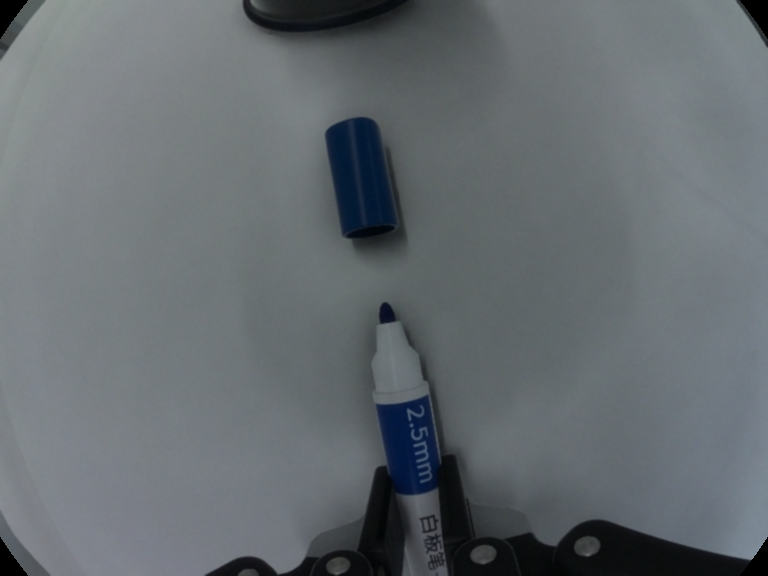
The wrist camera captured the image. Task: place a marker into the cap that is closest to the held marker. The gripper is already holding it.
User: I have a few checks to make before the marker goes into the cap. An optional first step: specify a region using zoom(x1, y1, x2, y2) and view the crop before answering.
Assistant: zoom(220, 220, 450, 450)
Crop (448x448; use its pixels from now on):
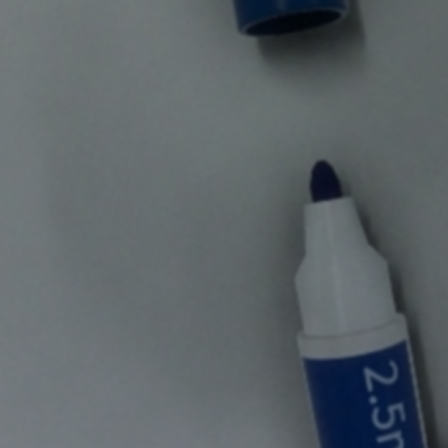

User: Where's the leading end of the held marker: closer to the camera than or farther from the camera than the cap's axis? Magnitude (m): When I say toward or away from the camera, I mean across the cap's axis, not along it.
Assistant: farther, 0.002 m

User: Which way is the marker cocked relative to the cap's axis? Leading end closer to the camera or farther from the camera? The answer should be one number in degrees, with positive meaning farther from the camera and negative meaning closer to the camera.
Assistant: +7

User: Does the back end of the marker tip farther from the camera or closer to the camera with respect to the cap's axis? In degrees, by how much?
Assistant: closer, 7°

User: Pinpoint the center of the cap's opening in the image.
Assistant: [293, 23]

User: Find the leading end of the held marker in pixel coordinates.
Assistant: [320, 160]

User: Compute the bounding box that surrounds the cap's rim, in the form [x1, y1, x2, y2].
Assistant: [246, 10, 340, 35]

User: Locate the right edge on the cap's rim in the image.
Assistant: [341, 15]

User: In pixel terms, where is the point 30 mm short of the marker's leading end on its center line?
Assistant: [357, 364]

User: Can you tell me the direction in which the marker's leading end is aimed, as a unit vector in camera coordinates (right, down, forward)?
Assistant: [-0.18, -0.97, 0.15]

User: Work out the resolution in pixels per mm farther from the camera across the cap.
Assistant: 1.4

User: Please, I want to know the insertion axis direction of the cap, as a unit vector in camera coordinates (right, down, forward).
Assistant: [-0.18, -0.98, 0.02]

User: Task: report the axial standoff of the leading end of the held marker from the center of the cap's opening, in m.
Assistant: 0.020 m

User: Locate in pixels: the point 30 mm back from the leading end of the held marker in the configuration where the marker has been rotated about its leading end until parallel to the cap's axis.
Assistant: [356, 356]

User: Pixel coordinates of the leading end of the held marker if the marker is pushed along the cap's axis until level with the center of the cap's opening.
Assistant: [296, 25]
